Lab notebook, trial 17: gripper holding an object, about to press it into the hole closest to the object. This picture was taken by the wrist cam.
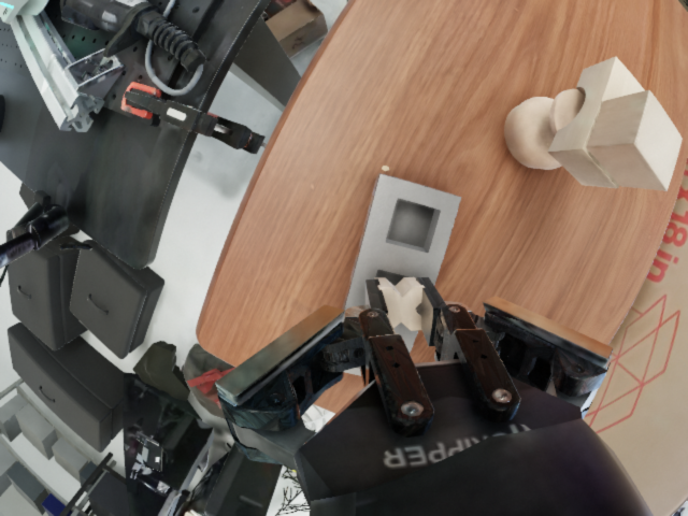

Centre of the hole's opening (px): [392, 294]
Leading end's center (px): [394, 297]
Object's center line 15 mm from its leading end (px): [398, 304]
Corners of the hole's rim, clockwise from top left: [377, 269], [420, 279], [406, 318], [365, 309]
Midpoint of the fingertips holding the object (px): [396, 294]
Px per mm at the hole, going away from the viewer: 1.5
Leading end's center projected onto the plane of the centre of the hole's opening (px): [393, 294]
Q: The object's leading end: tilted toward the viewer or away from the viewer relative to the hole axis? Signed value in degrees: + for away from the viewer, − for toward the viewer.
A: 5
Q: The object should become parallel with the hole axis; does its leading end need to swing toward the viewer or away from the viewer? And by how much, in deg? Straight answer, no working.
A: 5° toward
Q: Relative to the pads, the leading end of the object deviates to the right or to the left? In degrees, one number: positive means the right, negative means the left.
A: 0
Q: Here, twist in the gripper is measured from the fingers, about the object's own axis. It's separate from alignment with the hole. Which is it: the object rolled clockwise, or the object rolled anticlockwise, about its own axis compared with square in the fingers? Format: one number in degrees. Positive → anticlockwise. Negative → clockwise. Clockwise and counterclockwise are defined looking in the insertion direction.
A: -1
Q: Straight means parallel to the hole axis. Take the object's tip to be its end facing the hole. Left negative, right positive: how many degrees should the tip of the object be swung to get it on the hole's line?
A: 5°
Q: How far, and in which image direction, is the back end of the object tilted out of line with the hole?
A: 5° to the right
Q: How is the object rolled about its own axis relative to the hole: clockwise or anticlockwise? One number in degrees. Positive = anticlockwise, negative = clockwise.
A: 15
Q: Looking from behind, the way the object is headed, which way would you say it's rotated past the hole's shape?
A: Counterclockwise.
